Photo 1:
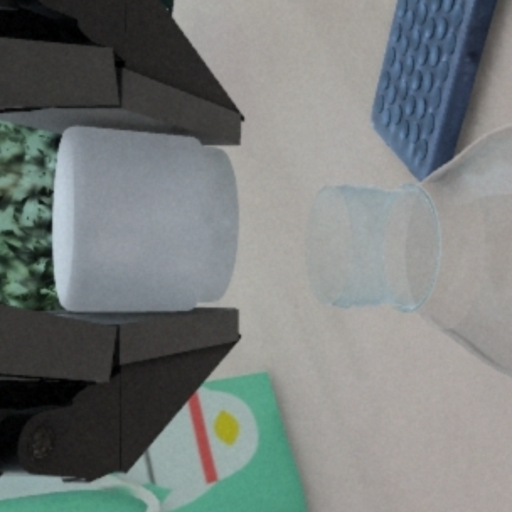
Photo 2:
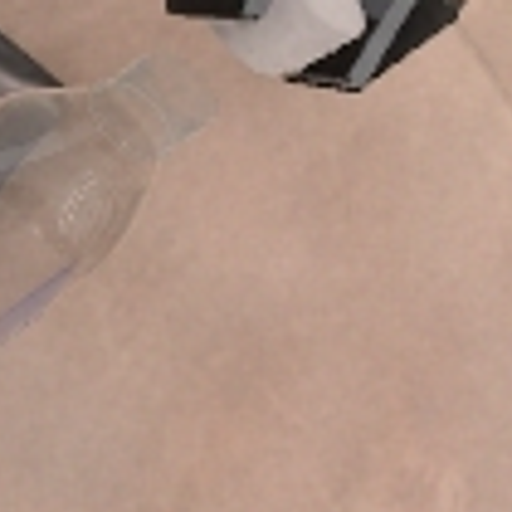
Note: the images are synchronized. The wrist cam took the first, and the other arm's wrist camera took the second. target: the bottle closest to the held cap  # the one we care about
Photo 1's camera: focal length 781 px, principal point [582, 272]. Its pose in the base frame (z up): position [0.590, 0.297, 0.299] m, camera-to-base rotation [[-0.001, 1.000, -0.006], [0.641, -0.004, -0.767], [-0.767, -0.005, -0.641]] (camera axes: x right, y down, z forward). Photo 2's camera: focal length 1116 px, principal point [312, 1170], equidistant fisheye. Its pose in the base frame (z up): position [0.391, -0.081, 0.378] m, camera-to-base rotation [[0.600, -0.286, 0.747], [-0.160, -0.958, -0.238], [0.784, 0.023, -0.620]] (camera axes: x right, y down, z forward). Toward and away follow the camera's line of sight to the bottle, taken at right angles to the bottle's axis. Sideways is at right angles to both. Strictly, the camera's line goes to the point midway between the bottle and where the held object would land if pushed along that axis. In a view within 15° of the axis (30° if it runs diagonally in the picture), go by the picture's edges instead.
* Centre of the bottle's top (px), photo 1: [336, 245]
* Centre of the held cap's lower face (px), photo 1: [216, 225]
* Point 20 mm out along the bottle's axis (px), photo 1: [237, 243]
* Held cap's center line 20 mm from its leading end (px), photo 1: [93, 219]
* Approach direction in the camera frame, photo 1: [0.77, 0.00, 0.64]
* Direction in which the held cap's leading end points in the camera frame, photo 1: [0.77, 0.01, 0.64]
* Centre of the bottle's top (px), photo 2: [178, 89]
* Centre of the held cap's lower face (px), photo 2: [243, 32]
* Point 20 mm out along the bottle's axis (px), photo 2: [239, 51]
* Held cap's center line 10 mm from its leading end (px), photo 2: [275, 12]
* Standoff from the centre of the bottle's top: 24.4 mm
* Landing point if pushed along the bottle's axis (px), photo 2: [168, 79]
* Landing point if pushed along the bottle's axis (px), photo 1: [340, 230]

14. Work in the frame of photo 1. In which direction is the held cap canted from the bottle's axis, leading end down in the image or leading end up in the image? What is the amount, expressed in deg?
0°

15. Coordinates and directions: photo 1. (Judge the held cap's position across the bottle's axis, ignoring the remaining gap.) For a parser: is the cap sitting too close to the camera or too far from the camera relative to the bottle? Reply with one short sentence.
It is too close to the camera.

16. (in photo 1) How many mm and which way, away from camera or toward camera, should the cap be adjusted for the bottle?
2.0 mm away from the camera.

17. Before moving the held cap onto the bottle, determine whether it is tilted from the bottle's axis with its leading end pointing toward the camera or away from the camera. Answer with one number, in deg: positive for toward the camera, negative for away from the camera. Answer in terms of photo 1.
0

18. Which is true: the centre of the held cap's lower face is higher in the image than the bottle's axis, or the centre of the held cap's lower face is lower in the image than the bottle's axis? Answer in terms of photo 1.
Higher

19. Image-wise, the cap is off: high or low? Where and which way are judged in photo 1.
High
